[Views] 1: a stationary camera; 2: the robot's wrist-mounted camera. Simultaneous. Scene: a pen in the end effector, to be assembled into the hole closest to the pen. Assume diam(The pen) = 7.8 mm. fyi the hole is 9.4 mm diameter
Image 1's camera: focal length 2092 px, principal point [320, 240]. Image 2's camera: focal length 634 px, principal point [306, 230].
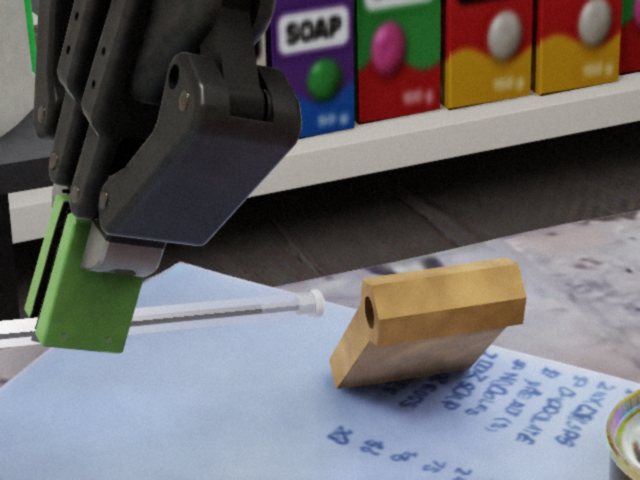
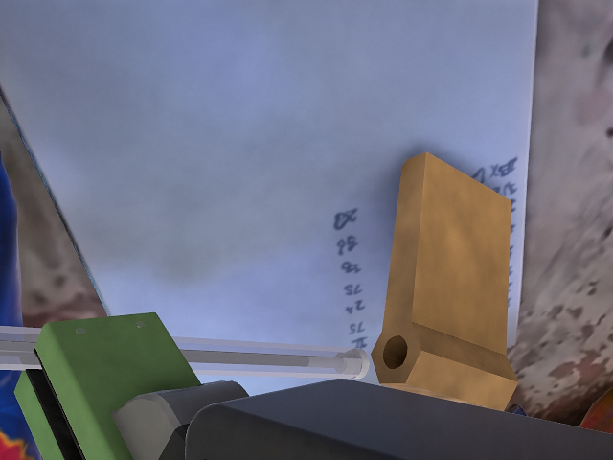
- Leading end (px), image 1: [320, 303]
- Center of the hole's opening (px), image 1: [369, 312]
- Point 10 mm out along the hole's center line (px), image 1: [335, 317]
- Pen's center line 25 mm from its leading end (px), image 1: [236, 311]
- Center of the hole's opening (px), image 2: [395, 352]
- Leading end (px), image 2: [360, 363]
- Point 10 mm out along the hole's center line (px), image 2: [369, 344]
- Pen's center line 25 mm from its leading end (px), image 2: [282, 360]
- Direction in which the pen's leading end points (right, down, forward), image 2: [0.79, 0.16, 0.59]
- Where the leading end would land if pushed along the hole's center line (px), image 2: [400, 375]
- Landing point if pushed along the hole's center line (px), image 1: [371, 295]

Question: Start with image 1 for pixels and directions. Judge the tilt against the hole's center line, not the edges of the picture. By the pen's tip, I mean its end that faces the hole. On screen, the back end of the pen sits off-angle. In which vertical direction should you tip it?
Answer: Down

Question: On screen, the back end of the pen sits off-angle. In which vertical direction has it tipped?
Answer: Up

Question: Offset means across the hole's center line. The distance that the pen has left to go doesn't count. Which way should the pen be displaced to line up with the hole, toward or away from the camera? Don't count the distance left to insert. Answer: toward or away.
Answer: away

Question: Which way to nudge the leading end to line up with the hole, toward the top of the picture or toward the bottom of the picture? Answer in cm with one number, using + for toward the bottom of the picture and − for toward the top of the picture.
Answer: 0.46

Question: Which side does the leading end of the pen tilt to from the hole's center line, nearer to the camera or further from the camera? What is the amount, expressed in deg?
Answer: 10° further

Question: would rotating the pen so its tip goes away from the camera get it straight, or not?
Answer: no

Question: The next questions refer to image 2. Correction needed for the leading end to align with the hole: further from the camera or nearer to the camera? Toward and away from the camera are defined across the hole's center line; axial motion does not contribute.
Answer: Further

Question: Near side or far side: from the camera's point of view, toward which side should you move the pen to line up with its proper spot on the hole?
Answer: Far side
